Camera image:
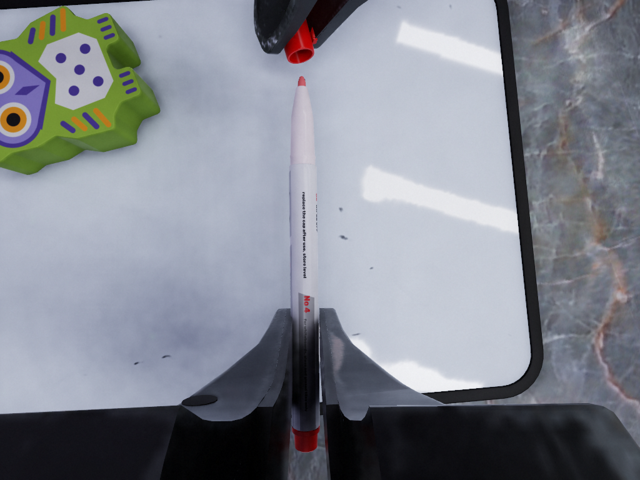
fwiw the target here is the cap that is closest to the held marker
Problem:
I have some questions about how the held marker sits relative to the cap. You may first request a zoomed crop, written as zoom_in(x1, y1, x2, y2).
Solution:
zoom_in(230, 20, 370, 160)
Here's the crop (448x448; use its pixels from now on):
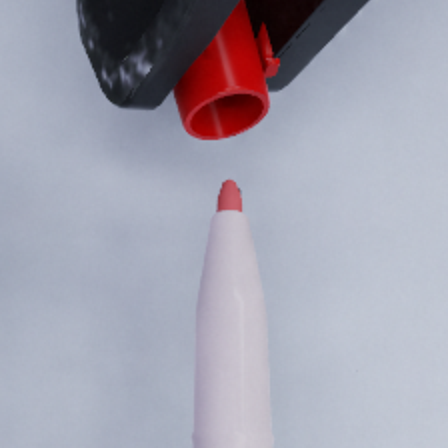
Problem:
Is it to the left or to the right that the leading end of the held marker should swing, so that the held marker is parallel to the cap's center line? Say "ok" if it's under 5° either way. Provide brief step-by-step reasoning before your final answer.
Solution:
Leading end at (229,180)
20 mm back along its center line: (232,356)
If it were straight, that would be at (275,349)
The difference has a component of 44.0 px to the left
At about 8.85 px/mm, that's 44.0 / 8.85 = 5.0 mm
Its tail end leans asin(5.0 / 20) = 14° that way, so its leading end points to the right
Answer: Left
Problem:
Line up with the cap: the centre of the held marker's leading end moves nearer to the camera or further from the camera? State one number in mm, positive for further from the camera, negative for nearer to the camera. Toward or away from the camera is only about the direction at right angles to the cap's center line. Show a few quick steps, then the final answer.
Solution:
Leading end at (229,180), cap at (227,115)
Gap along the axis ≈ 8.6 mm
Pushed straight in, it lands at (210,107)
Its miss has a component of 12.7 px nearer to the camera
Scale that way ≈ 4.42 px/mm
Offset = 12.7 / 4.42 = 2.9 mm
Answer: 2.9
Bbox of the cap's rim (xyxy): [190, 93, 263, 136]
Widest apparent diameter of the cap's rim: 76 px
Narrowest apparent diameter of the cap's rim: 38 px
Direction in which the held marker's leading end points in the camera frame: [-0.01, -1.00, 0.01]
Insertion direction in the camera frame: [-0.26, -0.97, 0.02]
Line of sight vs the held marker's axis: 66°
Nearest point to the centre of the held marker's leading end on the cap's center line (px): (246,187)
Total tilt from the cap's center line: 14°
